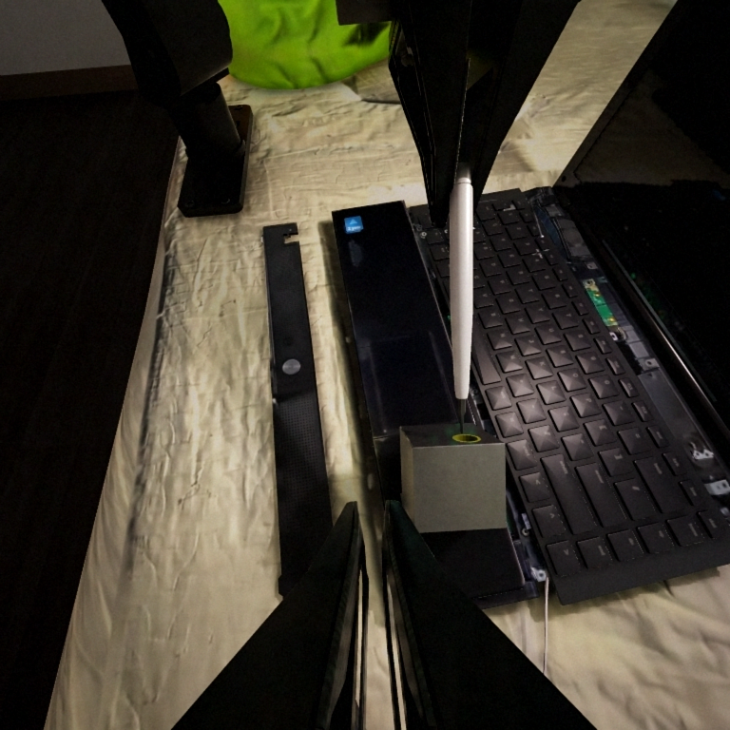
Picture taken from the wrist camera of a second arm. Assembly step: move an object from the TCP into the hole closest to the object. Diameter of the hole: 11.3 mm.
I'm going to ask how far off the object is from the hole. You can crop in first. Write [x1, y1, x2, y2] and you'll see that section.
[410, 390, 510, 490]
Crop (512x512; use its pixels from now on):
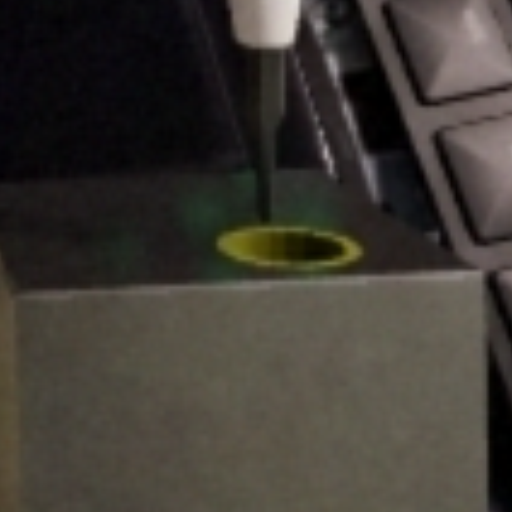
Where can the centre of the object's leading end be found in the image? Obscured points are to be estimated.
(265, 228)
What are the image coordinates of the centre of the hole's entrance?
(287, 246)
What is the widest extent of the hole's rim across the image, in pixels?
116 px
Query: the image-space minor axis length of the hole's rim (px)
32 px
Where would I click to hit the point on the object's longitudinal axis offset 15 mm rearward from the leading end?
(264, 82)
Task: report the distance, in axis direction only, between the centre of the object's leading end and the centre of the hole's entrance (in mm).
3 mm
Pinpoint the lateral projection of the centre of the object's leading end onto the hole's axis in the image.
(287, 221)
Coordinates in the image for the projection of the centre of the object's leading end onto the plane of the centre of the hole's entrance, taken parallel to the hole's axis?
(265, 254)
